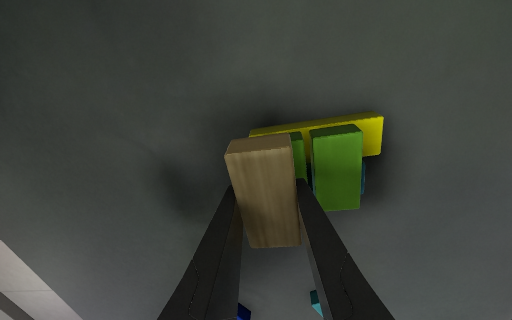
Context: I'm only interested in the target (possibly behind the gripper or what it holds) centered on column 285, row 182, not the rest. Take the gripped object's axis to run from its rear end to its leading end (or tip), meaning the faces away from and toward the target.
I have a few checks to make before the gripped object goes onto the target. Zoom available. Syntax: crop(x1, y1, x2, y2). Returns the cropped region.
crop(130, 20, 370, 260)
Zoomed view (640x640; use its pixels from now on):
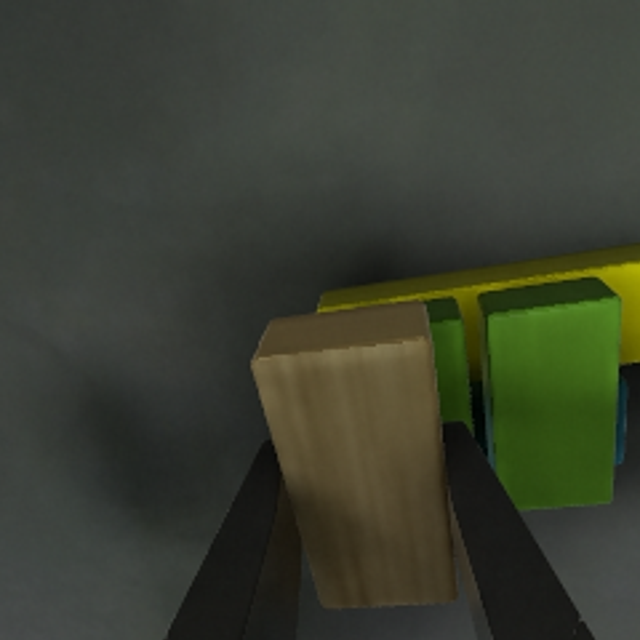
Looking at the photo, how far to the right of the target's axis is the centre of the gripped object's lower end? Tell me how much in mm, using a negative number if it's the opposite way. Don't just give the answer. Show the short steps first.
Leading end at (369, 441), target at (414, 432)
Gap along the axis ≈ 25.1 mm
Pushed straight on, it lands at (373, 379)
Its miss has a component of 40.6 px to the left
Scale that way ≈ 4.27 px/mm
Offset = 40.6 / 4.27 = 9.5 mm
=> -9.5
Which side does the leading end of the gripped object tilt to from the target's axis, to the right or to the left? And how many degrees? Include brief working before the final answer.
Leading end at (369, 441)
10 mm back along its center line: (367, 476)
If it were straight, that would be at (367, 473)
The difference has a component of 0.7 px to the right
At about 5.77 px/mm, that's 0.7 / 5.77 = 0.1 mm
Its rear end leans asin(0.1 / 10) = 1° that way, so its leading end points to the left
=> Left, 1°
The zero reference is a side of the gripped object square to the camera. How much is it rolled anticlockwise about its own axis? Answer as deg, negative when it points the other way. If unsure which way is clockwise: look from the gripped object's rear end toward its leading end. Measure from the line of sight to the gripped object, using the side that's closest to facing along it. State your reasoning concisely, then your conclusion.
Across its leading end, its midline runs from (301, 447) to (439, 434)
Square to the camera, that would run from (300, 437) to (439, 444)
So it's rolled about 10° anticlockwise
=> 10
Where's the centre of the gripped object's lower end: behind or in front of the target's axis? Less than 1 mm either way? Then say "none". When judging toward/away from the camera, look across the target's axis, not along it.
In front
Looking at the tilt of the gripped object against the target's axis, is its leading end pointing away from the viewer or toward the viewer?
Toward
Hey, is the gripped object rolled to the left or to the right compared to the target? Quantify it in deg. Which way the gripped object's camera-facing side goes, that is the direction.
0°
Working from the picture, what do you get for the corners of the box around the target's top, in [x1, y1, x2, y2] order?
[335, 316, 481, 524]
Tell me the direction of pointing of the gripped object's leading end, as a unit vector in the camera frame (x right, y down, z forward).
[0.08, -0.50, 0.86]
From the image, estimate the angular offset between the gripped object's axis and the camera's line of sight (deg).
37°
